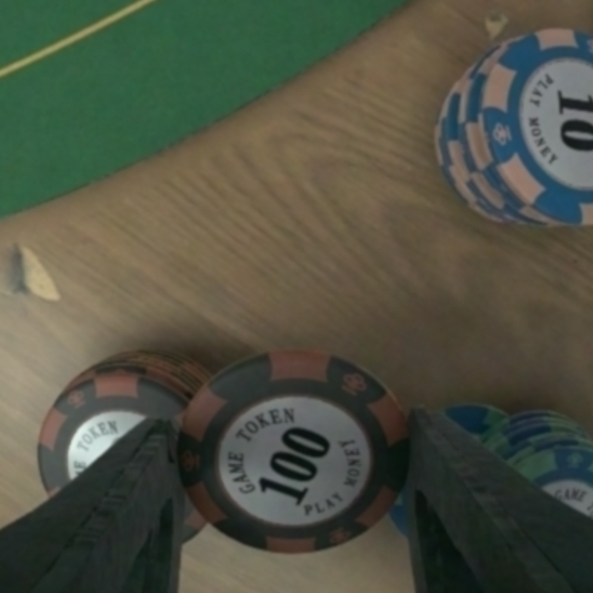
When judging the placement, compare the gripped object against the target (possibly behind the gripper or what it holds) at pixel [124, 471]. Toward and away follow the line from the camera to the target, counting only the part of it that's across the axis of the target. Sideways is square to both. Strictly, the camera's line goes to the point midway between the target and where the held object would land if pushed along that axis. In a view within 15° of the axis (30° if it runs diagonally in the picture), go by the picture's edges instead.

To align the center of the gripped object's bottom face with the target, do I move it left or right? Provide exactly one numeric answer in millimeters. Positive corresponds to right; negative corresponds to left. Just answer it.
-27.7

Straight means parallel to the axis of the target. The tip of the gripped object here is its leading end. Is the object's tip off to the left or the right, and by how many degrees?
The left, 5°

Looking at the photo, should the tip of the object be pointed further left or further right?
It should be pointed further right.

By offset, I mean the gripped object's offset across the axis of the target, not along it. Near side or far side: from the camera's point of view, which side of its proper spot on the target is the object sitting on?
Near side

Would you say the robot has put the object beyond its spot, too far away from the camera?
No

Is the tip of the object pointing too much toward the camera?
Yes

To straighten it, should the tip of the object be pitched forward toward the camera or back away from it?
The tip should be pitched back away from the camera.
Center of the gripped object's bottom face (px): (293, 455)
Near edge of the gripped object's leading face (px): (344, 356)
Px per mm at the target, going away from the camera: 4.3
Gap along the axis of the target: 12.1 mm
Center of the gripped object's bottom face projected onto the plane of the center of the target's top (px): (293, 434)
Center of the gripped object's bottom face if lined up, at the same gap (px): (106, 494)
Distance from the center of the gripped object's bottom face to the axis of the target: 35.1 mm
